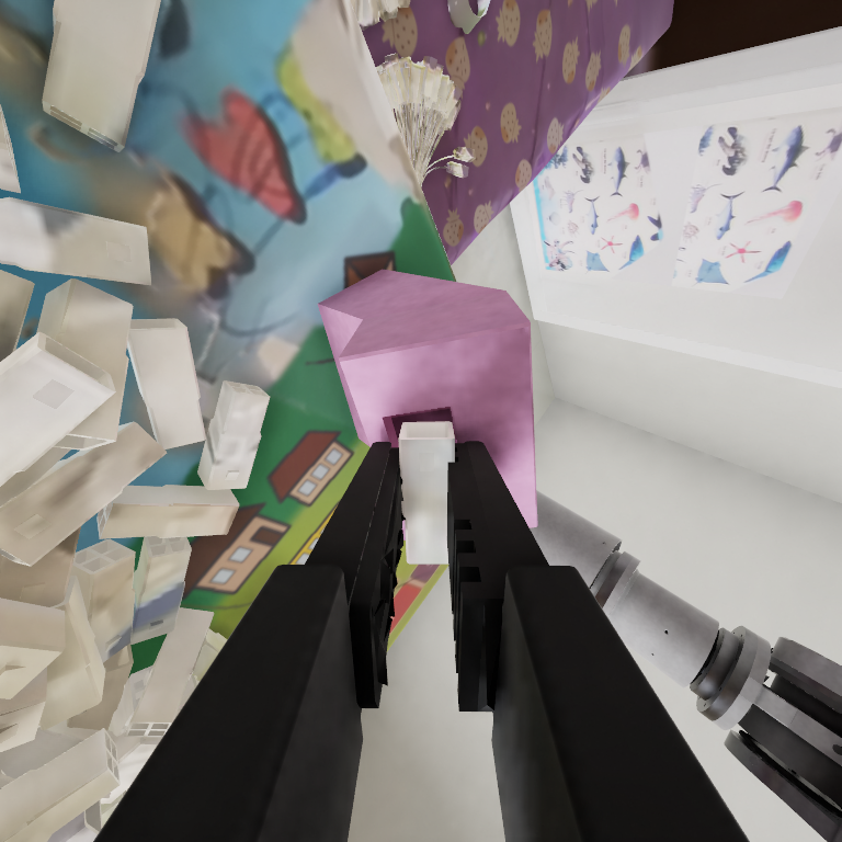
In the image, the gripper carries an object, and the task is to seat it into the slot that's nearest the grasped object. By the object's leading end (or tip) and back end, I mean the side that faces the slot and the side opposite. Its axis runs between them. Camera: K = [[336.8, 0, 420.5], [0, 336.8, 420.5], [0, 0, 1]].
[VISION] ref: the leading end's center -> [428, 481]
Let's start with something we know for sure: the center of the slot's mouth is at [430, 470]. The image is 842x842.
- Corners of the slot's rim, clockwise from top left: [381, 417], [450, 406], [470, 513], [414, 519]
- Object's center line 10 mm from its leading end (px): [427, 507]
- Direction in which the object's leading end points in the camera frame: [0.03, -0.31, 0.95]
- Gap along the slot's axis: 3.5 mm
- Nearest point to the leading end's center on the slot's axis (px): [430, 481]
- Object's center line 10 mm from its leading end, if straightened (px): [426, 519]
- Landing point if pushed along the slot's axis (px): [428, 470]
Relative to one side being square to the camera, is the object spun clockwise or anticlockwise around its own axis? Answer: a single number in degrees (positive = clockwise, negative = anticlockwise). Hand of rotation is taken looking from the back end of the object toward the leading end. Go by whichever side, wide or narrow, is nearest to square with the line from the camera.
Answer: -2
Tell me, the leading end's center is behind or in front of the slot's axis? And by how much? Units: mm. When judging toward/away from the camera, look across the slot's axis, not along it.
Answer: 0.0 mm
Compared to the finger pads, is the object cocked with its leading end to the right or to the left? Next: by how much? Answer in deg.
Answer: 0°
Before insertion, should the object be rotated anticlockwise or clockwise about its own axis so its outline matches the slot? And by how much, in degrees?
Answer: Anticlockwise, 10°
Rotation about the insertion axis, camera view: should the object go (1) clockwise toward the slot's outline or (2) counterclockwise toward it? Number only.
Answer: 2
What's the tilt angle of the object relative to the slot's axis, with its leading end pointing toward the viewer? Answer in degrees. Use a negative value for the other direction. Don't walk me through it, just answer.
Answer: -15
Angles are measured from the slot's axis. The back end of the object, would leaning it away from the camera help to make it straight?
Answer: Yes
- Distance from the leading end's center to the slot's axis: 0.4 mm
